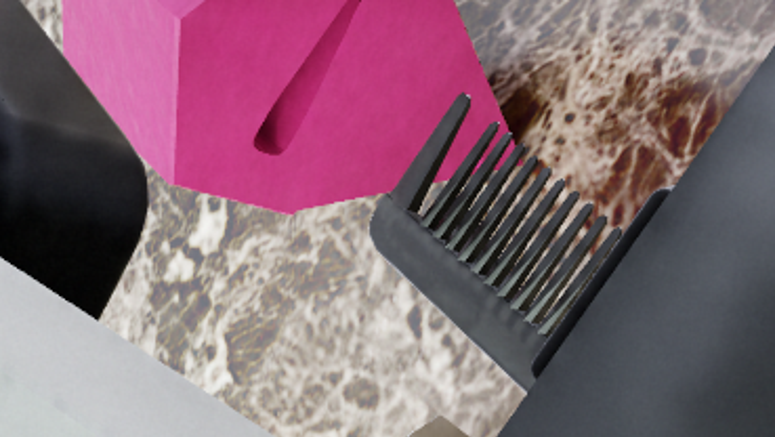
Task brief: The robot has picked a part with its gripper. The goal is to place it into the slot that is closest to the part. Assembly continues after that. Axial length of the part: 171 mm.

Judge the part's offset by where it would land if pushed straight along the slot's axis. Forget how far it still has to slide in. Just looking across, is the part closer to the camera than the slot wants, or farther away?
closer
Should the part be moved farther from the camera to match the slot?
Yes
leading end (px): (414, 164)
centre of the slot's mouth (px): (310, 74)
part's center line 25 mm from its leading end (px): (532, 267)
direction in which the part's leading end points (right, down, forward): [-0.66, -0.63, 0.41]
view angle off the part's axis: 55.6°
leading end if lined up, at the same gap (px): (428, 175)
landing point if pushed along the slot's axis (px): (294, 62)
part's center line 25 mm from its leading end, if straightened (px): (532, 265)
